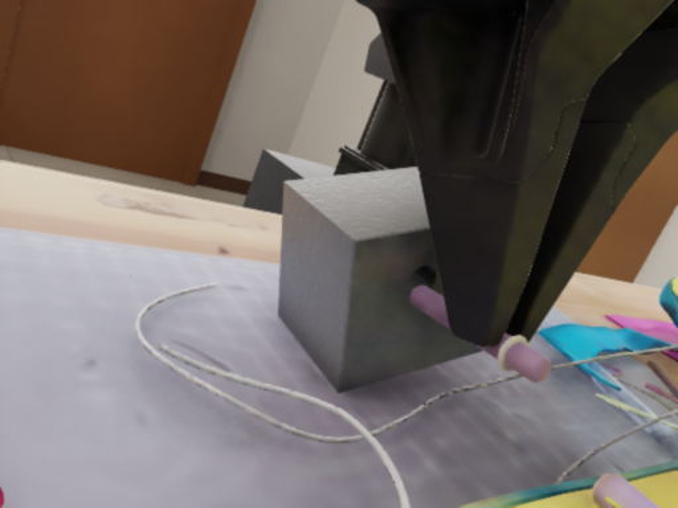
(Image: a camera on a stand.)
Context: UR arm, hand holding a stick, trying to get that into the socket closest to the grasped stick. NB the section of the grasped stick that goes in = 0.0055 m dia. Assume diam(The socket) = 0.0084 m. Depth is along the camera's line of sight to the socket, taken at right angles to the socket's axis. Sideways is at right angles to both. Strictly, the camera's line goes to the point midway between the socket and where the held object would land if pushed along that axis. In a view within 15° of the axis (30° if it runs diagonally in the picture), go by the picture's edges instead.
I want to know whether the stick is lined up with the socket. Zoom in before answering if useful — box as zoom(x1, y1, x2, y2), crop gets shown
zoom(340, 210, 480, 350)
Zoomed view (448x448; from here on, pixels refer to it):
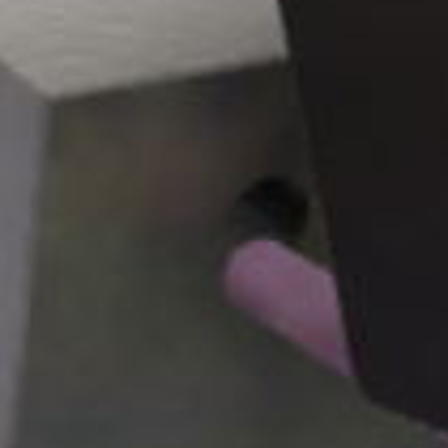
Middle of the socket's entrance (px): (265, 223)
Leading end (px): (247, 268)
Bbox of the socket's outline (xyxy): [219, 176, 309, 269]
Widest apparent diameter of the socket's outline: 108 px
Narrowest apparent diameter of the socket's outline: 73 px
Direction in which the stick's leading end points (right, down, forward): [-0.51, -0.32, 0.80]
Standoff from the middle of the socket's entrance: 4.4 mm
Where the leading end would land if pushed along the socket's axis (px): (214, 241)
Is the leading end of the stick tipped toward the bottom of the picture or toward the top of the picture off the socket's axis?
Down
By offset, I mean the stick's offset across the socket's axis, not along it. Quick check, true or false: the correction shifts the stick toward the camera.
False
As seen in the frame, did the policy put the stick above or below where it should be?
Below
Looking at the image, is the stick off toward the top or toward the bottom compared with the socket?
It's off toward the bottom of the image.
